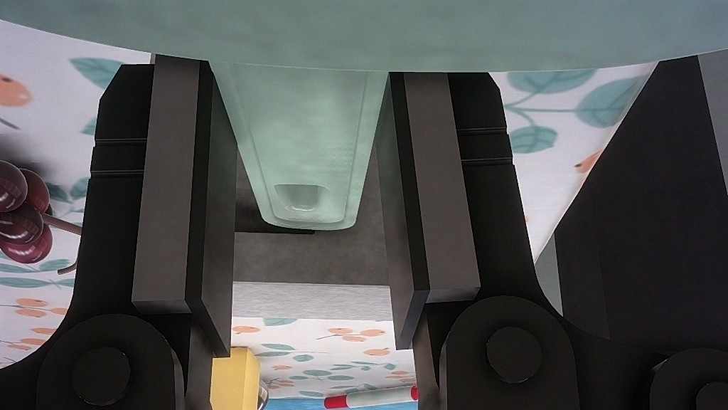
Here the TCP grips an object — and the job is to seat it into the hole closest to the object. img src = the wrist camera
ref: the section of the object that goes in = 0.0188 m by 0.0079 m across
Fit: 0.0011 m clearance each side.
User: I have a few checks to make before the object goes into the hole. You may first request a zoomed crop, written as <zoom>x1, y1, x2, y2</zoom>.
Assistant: <zoom>170, 0, 500, 330</zoom>
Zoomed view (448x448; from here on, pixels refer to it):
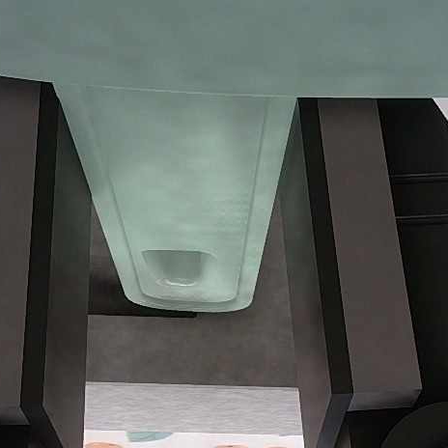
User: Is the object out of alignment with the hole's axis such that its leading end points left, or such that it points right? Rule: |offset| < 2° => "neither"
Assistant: neither
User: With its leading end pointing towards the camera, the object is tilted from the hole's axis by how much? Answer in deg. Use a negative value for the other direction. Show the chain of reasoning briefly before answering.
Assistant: Leading end at (190, 287)
50 mm back along its center line: (195, 163)
If it were straight, that would be at (190, 108)
The difference has a component of 53.2 px closer to the camera
At about 8.11 px/mm, that's 53.2 / 8.11 = 6.6 mm
Its tail end leans asin(6.6 / 50) = 8° that way, so its leading end points farther from the camera
=> -8
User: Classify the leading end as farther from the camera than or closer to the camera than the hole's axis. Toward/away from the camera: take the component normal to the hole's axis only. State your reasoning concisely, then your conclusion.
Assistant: Leading end at (190, 287), hole at (130, 285)
Gap along the axis ≈ 0.5 mm
Pushed straight in, it lands at (190, 288)
Its miss has a component of 6.9 px closer to the camera
Scale that way ≈ 5.96 px/mm
Offset = 6.9 / 5.96 = 1.2 mm
=> closer
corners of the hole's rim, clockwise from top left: (64, 253), (199, 258), (197, 318), (59, 313)
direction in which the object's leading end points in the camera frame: [-0.08, 0.27, 0.96]
